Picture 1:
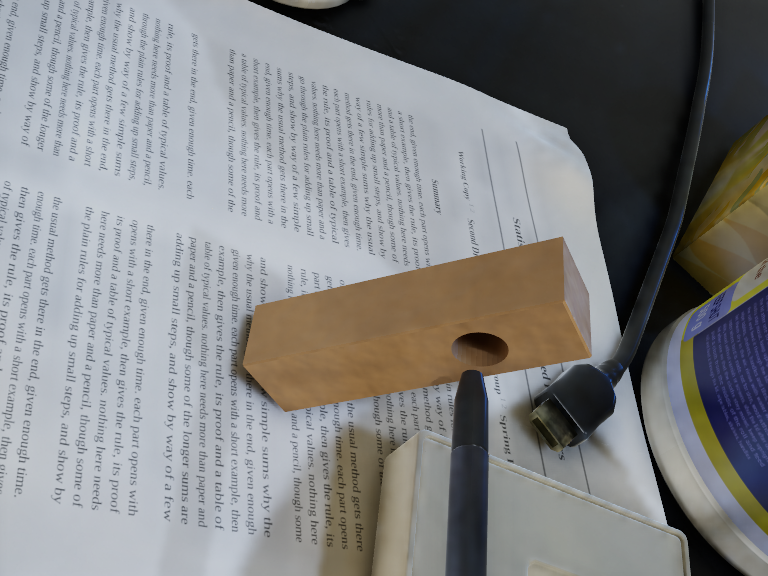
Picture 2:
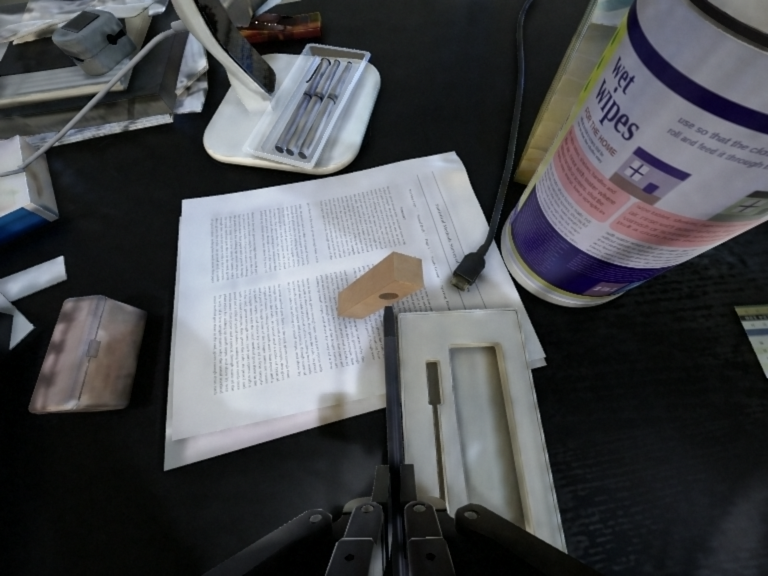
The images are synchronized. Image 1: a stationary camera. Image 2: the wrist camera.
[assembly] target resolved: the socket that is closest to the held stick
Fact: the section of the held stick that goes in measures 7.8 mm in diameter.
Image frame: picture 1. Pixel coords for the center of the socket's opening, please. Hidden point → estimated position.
(479, 349)
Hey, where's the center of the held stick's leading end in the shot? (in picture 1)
(472, 372)
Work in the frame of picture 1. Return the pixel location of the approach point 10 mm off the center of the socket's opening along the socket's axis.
(478, 385)
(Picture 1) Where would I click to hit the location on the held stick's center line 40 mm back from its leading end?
(467, 532)
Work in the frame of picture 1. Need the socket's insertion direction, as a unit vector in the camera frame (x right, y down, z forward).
[0.09, -0.77, 0.64]
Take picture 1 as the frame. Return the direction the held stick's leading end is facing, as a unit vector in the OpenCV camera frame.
[0.08, -0.77, 0.63]
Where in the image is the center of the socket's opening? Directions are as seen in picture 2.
(388, 296)
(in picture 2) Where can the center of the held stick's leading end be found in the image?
(388, 305)
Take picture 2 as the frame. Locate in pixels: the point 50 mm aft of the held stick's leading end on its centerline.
(392, 385)
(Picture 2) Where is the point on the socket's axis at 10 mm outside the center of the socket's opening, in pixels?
(389, 311)
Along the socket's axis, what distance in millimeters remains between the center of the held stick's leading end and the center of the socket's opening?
5.5 mm
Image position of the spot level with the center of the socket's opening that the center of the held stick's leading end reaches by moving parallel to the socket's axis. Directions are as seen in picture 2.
(388, 297)
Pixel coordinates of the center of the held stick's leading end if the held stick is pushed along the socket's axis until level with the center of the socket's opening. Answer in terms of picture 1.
(473, 353)
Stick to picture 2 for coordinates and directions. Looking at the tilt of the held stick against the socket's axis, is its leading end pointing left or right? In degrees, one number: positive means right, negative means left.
-1
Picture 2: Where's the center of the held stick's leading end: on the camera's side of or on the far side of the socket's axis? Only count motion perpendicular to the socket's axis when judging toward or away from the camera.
far side
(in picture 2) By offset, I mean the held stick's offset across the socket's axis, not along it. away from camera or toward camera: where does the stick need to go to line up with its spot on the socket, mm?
toward camera, 2.0 mm
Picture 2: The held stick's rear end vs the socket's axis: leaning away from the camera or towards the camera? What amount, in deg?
0°
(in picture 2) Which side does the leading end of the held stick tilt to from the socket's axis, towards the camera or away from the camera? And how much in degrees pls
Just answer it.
0°
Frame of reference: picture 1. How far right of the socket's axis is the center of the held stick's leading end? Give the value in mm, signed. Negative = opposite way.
-1.5
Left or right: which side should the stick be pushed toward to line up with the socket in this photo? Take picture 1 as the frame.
right
